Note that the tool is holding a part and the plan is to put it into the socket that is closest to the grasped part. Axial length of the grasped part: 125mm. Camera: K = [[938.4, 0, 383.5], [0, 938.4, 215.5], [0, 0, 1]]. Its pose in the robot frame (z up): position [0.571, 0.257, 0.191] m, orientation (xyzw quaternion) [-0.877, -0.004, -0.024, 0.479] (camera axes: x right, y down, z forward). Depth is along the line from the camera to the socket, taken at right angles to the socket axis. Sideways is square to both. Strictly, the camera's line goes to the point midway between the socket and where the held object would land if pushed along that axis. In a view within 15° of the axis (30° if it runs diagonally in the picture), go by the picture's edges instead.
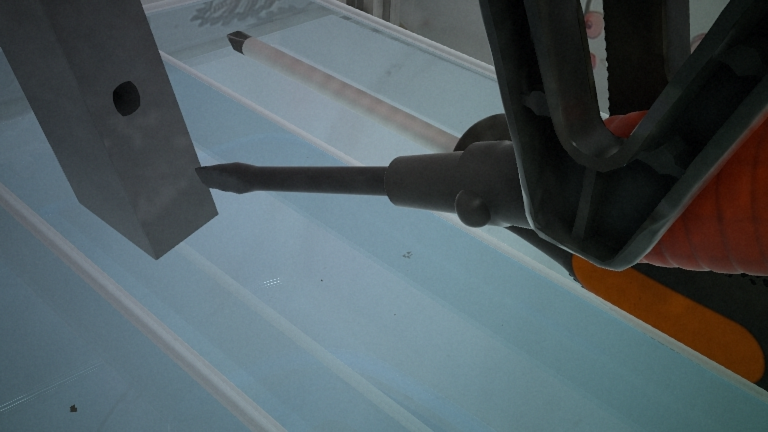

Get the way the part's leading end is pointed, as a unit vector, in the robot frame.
[-0.71, 0.60, -0.36]

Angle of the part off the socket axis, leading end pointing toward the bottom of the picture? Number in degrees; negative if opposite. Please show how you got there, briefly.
Leading end at [200, 177]
50 mm back along its center line: [406, 181]
If it were straight, that would be at [398, 302]
The difference has a component of 105.9 px toward the top of the picture
At about 6.69 px/mm, that's 105.9 / 6.69 = 15.8 mm
Its rear end leans asin(15.8 / 50) = 18° that way, so its leading end points toward the bottom of the picture
Final answer: +18

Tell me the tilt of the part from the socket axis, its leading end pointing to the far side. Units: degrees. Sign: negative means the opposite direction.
+12

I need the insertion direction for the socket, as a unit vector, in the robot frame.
[-0.70, 0.71, 0.00]

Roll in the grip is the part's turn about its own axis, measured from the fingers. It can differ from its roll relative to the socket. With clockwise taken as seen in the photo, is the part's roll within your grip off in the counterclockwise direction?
Yes

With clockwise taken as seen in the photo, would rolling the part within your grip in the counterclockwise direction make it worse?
Yes

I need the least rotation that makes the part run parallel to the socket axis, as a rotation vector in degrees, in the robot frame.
[15, 15, -5]

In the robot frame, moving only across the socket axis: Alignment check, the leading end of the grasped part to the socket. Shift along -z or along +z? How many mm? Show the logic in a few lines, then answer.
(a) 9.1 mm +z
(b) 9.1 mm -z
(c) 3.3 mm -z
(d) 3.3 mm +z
Move toward the bottom of the picture ≈ -5.2 mm, along [-0.50, -0.49, -0.71]
Move to the far side ≈ -7.7 mm, along [0.51, 0.50, -0.70]
z: -5.2 × -0.71 + -7.7 × -0.7 = 9.1 mm
Final answer: a

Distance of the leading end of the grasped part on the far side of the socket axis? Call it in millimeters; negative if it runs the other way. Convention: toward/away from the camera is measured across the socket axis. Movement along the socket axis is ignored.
+7.7

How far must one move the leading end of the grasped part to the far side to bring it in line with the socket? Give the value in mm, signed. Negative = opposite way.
-7.7

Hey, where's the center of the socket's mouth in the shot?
[126, 98]

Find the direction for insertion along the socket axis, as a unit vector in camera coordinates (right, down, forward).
[-0.71, -0.41, 0.57]

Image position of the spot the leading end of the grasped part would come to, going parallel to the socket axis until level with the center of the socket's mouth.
[139, 138]
